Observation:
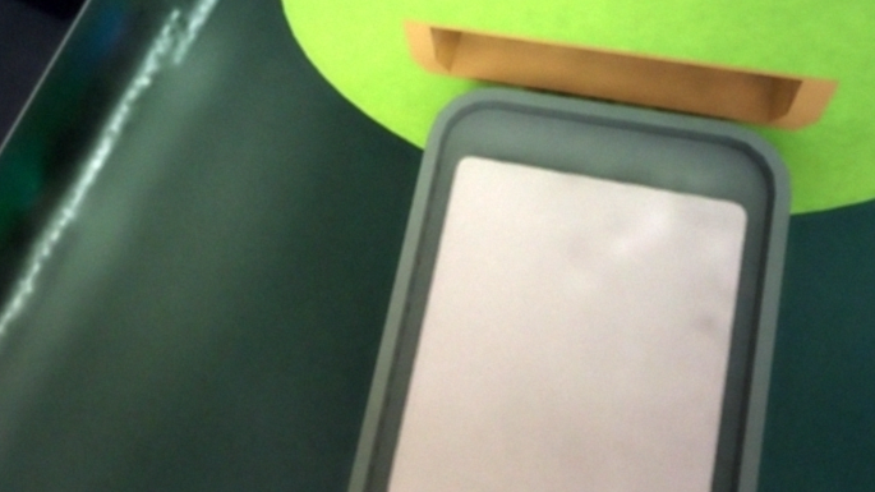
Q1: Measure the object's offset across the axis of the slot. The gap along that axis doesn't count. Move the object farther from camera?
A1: No
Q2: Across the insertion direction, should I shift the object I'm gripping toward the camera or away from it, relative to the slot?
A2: I should shift it toward the camera.
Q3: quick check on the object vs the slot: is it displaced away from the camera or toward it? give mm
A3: away from the camera, 5.0 mm
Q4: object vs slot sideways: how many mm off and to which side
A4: 2.0 mm, right
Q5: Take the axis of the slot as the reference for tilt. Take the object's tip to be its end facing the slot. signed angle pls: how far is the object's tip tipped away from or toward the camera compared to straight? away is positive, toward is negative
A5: -10°
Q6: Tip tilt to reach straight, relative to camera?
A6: 10° away from the camera.
